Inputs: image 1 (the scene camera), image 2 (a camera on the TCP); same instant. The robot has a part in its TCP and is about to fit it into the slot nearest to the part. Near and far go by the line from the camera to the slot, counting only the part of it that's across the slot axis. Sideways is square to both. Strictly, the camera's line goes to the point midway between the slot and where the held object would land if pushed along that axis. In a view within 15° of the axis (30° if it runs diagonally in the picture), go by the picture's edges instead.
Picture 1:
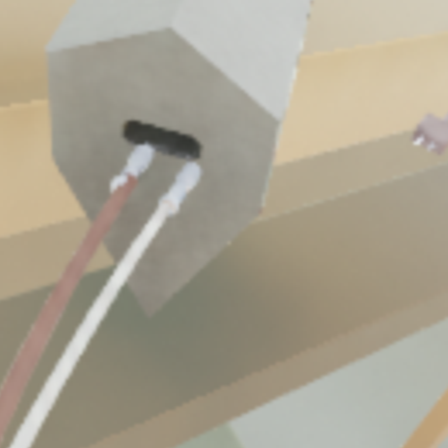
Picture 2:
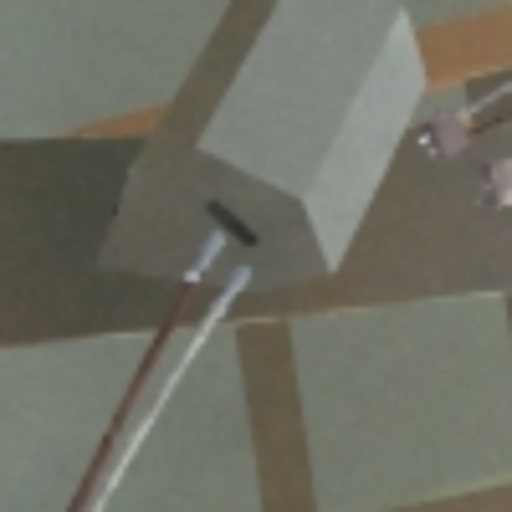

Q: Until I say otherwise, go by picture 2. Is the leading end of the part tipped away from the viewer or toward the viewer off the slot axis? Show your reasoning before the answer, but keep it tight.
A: If it were straight, the part would be seen about 60° from end-on
It's seen about 52° from end-on
Its back end leans 60 - 52 = 8° toward the viewer, so its leading end points away from the viewer
So: Away
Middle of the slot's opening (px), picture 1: [162, 140]
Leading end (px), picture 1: [171, 158]
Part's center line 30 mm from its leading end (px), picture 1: [42, 376]
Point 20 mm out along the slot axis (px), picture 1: [104, 286]
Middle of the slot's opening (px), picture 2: [231, 223]
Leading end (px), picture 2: [232, 250]
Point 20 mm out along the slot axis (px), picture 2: [149, 370]
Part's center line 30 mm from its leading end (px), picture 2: [111, 464]
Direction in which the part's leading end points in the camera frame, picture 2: [0.46, -0.71, 0.54]
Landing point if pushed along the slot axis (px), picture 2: [243, 230]
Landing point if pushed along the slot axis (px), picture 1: [177, 140]
